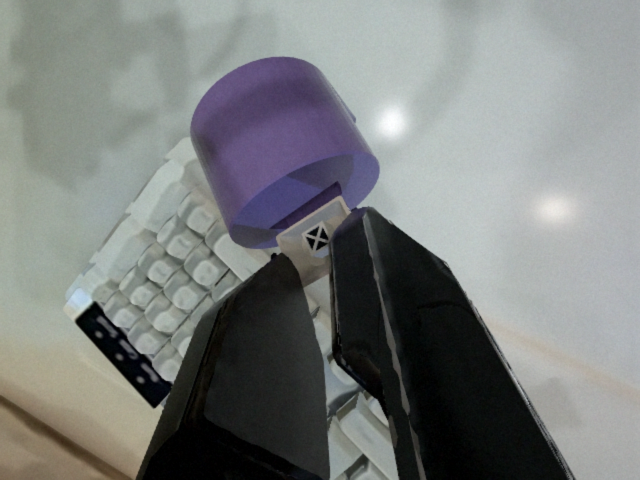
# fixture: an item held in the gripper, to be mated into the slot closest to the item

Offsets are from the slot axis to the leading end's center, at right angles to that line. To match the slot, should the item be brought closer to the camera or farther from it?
Closer
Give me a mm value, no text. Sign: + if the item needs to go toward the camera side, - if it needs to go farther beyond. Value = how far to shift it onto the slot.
2.9
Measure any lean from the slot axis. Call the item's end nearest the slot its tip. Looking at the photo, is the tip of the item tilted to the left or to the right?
To the right.
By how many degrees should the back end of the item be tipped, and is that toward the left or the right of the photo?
2.1°, toward the right.
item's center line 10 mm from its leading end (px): [326, 248]
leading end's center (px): [313, 219]
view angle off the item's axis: 67.5 degrees
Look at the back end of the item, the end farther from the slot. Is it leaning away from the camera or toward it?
Toward it
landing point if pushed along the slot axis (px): [309, 212]
